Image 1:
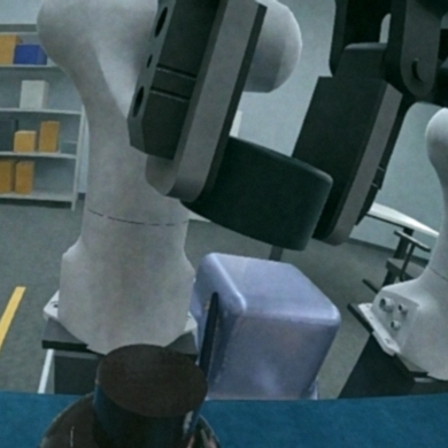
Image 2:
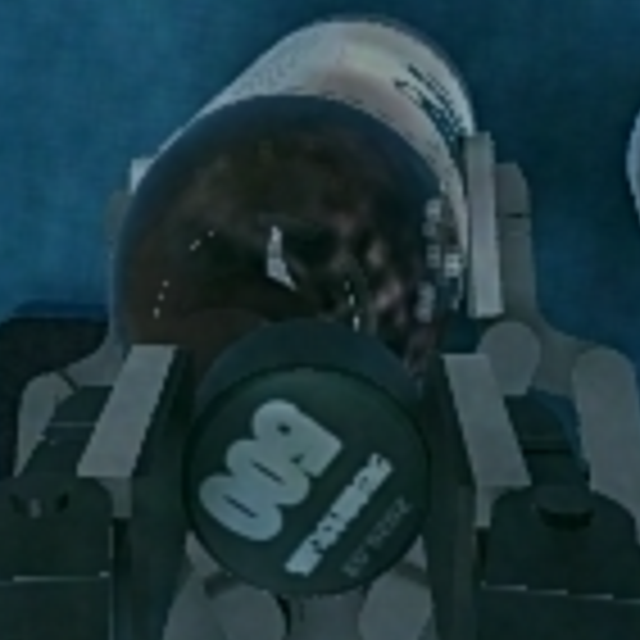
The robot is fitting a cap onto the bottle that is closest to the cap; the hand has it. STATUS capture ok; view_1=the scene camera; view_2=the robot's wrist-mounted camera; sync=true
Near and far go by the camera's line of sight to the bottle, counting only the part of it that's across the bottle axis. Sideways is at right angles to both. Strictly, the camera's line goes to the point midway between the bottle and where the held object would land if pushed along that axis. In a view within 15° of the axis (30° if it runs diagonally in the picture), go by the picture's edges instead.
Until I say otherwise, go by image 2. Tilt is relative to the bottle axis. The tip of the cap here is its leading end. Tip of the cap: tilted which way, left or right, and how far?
6° to the left
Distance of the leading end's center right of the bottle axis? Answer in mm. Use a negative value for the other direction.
12
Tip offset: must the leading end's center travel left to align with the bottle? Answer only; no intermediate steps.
yes
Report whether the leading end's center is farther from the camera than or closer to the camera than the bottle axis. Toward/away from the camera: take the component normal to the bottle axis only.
closer
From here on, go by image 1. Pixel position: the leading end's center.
[243, 222]
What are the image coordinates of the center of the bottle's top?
[153, 376]
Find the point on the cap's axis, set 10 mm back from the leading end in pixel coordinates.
[259, 177]
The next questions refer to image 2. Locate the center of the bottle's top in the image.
[228, 385]
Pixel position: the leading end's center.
[308, 428]
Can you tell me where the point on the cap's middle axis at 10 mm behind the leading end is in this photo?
[306, 465]
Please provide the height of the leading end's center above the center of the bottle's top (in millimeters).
33
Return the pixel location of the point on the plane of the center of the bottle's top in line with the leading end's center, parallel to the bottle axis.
[339, 335]
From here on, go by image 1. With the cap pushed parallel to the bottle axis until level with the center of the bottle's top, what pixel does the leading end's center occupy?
[208, 351]
